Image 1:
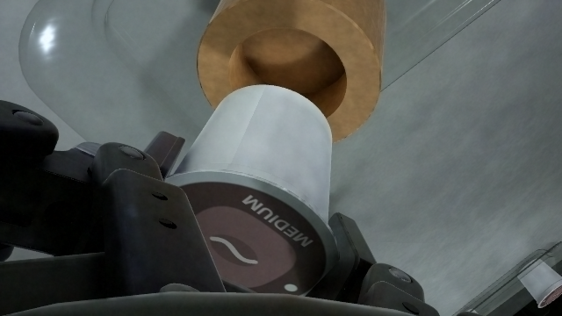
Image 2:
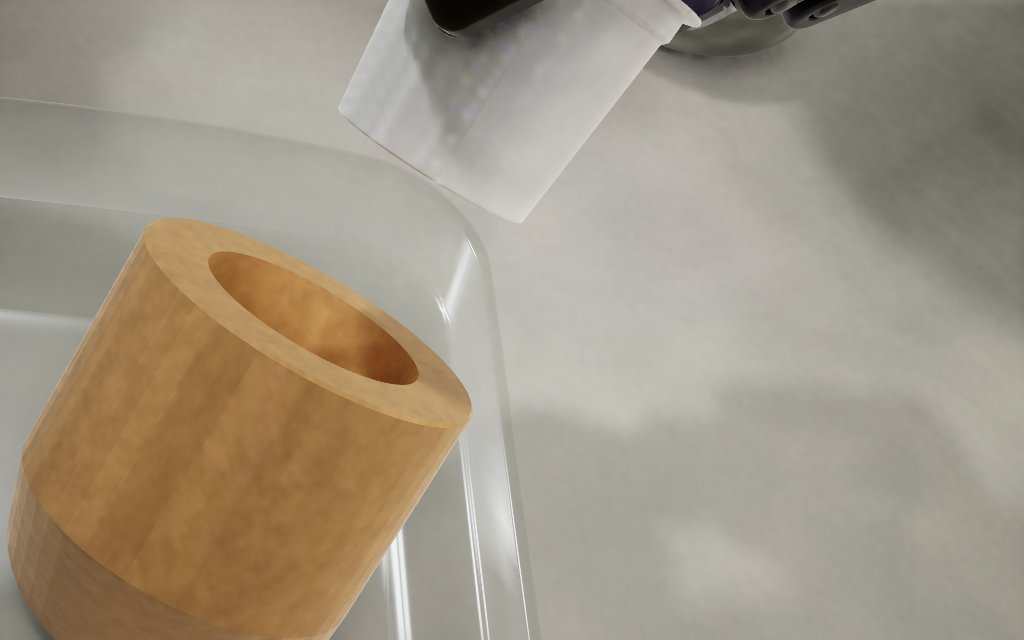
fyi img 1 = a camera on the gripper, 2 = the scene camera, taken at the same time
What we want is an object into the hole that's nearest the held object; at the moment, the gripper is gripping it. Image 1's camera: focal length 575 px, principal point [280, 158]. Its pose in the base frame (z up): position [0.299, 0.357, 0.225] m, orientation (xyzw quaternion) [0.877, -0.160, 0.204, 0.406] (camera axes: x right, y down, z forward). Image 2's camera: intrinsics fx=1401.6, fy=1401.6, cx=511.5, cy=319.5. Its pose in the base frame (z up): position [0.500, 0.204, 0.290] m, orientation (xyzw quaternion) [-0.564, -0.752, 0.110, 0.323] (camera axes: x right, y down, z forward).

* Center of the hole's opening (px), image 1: [286, 80]
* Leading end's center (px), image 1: [272, 134]
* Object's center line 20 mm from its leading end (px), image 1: [256, 180]
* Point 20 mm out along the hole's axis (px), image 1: [276, 116]
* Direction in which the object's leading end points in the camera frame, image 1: [0.19, -0.66, 0.72]
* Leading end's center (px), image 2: [430, 165]
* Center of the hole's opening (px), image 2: [315, 316]
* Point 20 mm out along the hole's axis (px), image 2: [374, 218]
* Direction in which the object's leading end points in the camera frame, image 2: [-0.53, 0.83, 0.16]
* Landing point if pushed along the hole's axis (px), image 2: [332, 328]
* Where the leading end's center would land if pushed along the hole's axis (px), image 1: [289, 72]

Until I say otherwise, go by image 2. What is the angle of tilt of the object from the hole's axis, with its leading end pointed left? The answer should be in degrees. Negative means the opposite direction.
1

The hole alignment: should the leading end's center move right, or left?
Left

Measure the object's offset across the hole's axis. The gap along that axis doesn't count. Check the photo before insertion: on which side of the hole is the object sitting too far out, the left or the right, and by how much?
The right, 3.4 mm

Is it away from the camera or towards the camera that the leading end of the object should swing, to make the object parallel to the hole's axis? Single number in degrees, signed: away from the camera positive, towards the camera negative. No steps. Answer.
1

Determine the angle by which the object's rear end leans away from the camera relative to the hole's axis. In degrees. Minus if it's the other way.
1
